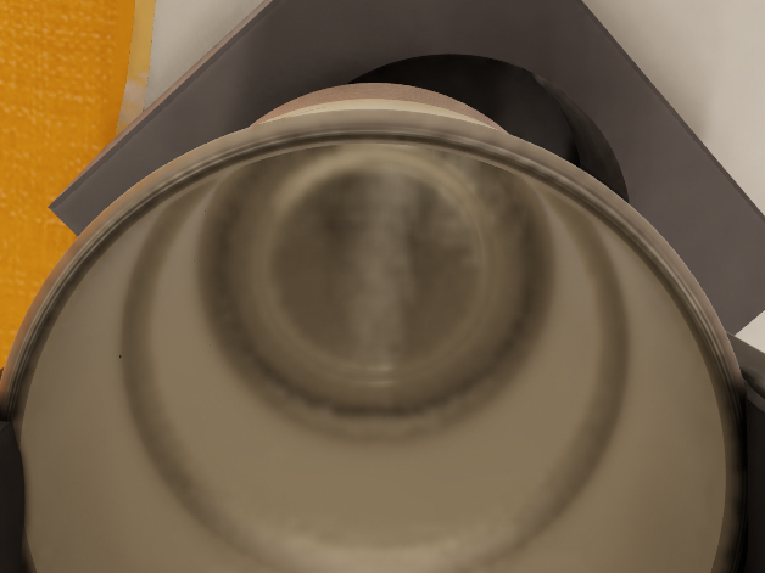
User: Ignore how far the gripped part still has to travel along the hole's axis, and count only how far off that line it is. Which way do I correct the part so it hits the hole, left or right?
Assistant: right
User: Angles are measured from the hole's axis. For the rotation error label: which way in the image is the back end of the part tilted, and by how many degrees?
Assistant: Left, 4°
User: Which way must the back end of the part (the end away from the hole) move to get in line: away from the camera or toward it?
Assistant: Away from the camera
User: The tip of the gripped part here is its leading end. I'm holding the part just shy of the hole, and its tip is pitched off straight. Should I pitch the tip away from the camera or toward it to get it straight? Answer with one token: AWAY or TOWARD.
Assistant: TOWARD
